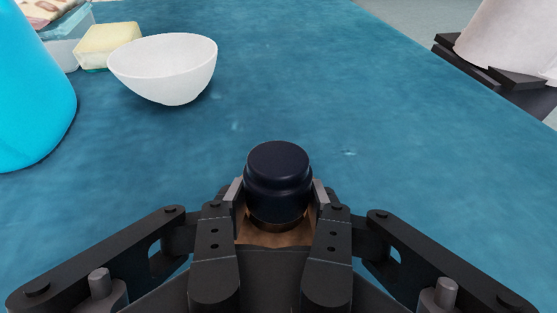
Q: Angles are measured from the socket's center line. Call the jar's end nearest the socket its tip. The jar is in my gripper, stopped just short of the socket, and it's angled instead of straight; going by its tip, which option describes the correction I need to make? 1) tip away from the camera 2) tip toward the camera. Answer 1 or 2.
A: 1
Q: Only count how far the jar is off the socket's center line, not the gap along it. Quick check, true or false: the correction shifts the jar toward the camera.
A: False
